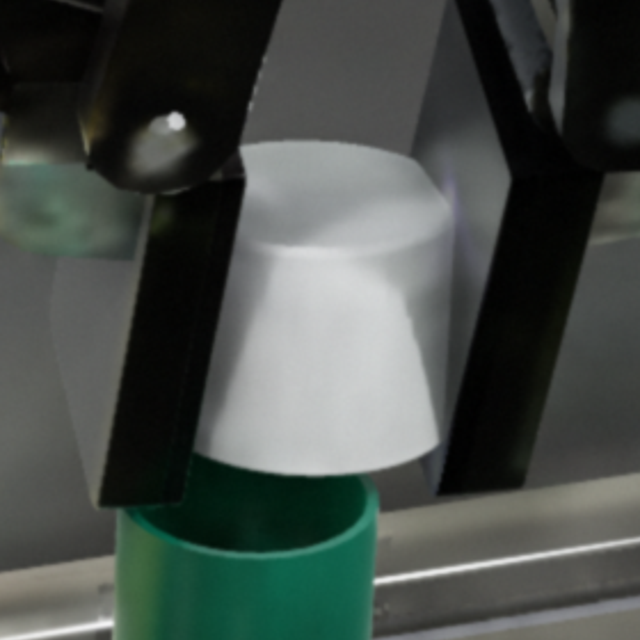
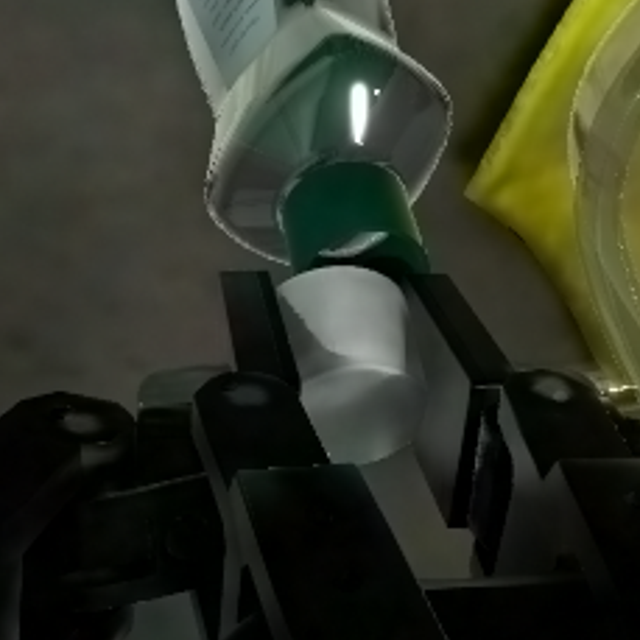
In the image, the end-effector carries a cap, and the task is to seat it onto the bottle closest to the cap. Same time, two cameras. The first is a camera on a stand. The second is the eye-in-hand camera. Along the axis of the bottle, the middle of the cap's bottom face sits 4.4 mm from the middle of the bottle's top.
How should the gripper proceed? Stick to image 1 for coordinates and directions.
Tilt the cap's rear end 4.3° toward the camera, pivoting on its leading end. Move the cap 4.0 mm left and 5.1 mm toward the camera. Then slide it straight on.
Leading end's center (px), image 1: [304, 415]
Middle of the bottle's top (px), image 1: [248, 494]
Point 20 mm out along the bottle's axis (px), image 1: [259, 263]
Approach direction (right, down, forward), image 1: [-0.03, 0.88, 0.47]
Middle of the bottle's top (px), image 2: [363, 280]
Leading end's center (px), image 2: [330, 320]
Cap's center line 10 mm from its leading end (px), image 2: [340, 373]
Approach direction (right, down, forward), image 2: [-0.05, -0.63, 0.77]
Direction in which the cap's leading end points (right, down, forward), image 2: [-0.04, -0.69, 0.72]
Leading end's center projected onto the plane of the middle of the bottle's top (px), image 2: [325, 300]
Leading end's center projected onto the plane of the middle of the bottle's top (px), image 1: [302, 465]
